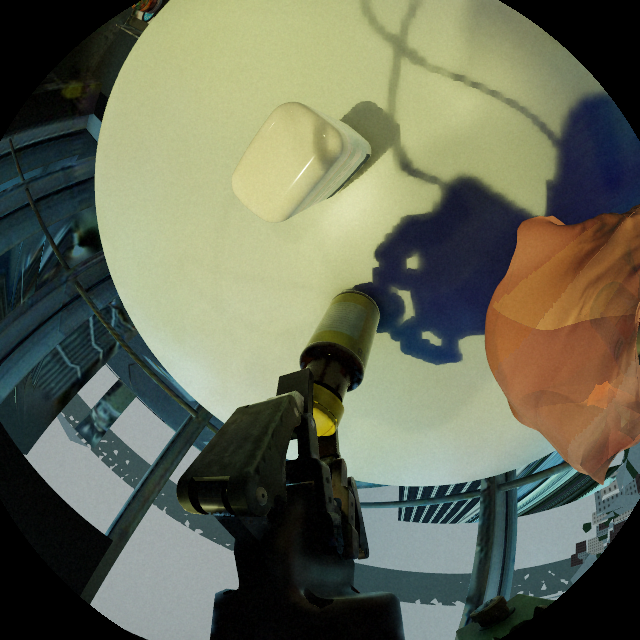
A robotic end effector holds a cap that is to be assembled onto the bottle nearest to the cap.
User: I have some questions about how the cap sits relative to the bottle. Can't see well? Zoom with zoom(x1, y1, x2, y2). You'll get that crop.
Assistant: zoom(280, 330, 380, 430)
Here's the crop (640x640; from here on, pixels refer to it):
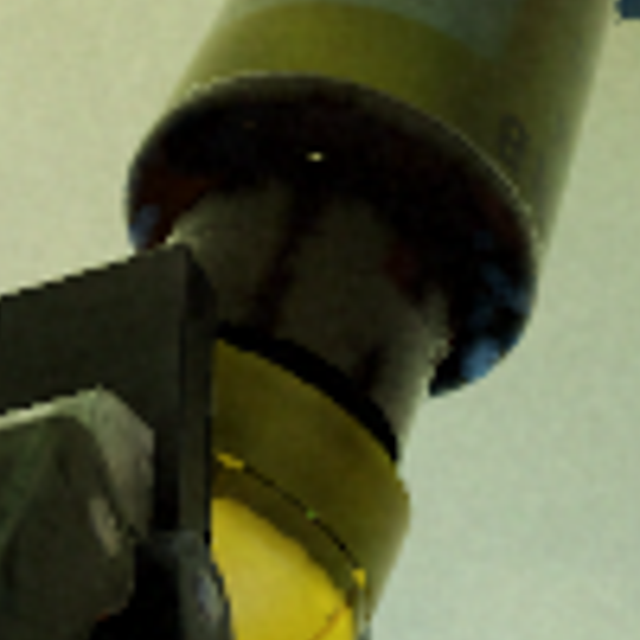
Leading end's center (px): (236, 456)
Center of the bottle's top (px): (251, 424)
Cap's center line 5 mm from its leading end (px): (215, 492)
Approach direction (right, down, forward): [0.33, -0.57, 0.76]
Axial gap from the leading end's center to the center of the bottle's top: 3 mm
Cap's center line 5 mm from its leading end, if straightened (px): (219, 493)
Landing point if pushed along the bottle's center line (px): (246, 433)
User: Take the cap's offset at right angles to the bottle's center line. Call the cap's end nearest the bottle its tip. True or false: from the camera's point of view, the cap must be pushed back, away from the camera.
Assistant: False
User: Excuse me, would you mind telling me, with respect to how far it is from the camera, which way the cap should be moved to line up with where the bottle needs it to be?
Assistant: Nearer the camera
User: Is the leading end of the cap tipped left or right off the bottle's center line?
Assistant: Right
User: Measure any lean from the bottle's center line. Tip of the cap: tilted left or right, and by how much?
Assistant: Right by 5°
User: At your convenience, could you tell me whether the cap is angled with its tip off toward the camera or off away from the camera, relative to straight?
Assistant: Toward
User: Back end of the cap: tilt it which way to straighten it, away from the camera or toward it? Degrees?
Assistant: Toward the camera, 4°
